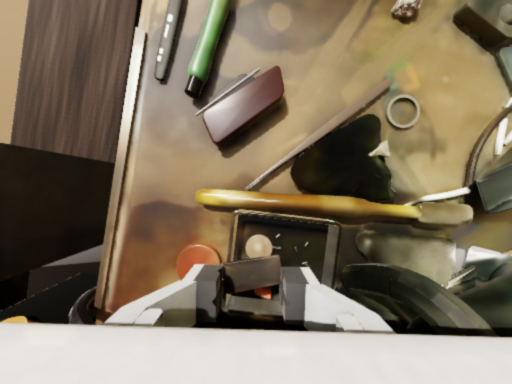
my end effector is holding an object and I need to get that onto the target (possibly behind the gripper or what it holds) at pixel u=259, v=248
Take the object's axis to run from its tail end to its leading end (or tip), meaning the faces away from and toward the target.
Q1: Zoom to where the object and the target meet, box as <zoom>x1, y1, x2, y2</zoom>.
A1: <zoom>200, 190, 310, 300</zoom>
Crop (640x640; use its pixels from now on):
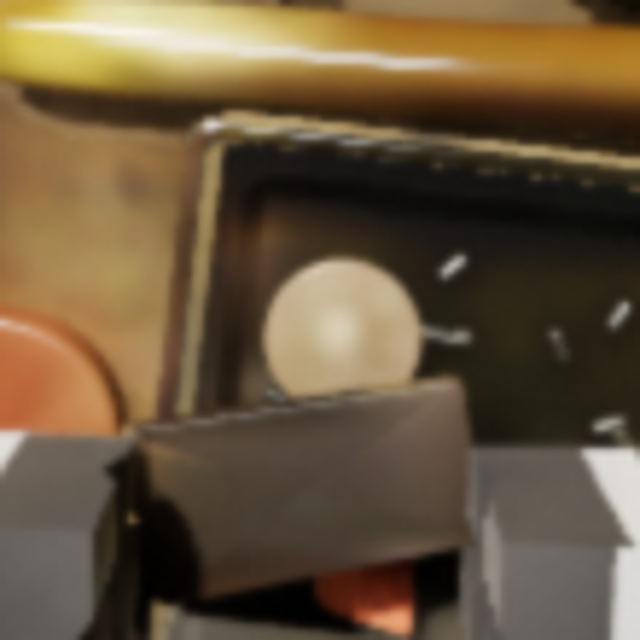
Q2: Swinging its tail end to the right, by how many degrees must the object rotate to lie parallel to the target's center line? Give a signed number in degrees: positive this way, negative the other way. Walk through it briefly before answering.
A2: Leading end at [306, 476]
10 mm back along its center line: [303, 544]
If it were straight, that would be at [302, 541]
The difference has a component of 0.9 px to the right
At about 12.57 px/mm, that's 0.9 / 12.57 = 0.1 mm
Its tail end leans asin(0.1 / 10) = 1° that way, so its leading end points to the left
Final answer: -1
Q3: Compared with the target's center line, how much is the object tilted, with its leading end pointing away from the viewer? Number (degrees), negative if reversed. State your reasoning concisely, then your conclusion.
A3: Leading end at [306, 476]
10 mm back along its center line: [303, 544]
If it were straight, that would be at [302, 541]
The difference has a component of 2.6 px away from the viewer
At about 12.42 px/mm, that's 2.6 / 12.42 = 0.2 mm
Its tail end leans asin(0.2 / 10) = 1° that way, so its leading end points toward the viewer
Final answer: -1
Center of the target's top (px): [343, 340]
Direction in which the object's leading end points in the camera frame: [0.00, -0.04, 1.00]
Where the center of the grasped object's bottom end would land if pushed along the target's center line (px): [313, 338]
